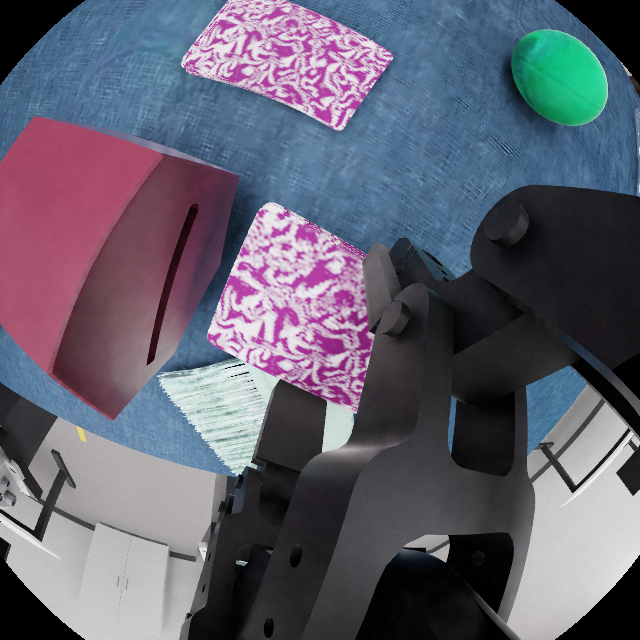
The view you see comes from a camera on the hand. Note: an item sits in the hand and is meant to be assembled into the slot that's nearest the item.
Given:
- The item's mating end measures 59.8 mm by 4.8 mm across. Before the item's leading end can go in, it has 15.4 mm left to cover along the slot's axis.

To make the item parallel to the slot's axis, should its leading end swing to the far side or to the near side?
far side
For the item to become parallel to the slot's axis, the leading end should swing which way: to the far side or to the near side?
far side
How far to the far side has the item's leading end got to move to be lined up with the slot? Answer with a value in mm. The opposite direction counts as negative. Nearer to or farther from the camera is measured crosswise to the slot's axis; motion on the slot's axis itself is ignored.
-4.3
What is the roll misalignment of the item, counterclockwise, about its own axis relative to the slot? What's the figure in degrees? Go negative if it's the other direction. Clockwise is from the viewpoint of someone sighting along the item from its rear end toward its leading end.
11.6
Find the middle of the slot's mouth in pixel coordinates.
[165, 294]
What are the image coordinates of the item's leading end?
[227, 279]
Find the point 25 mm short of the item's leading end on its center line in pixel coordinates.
[294, 314]
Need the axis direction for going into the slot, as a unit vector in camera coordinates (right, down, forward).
[-0.88, -0.46, -0.14]
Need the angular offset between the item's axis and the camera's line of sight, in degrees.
80.1
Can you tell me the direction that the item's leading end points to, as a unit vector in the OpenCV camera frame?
[-0.87, -0.46, -0.19]
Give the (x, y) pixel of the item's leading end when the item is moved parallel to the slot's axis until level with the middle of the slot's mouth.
[189, 259]
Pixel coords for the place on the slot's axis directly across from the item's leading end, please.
[204, 317]
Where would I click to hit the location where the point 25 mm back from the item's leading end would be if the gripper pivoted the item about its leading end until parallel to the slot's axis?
[294, 314]
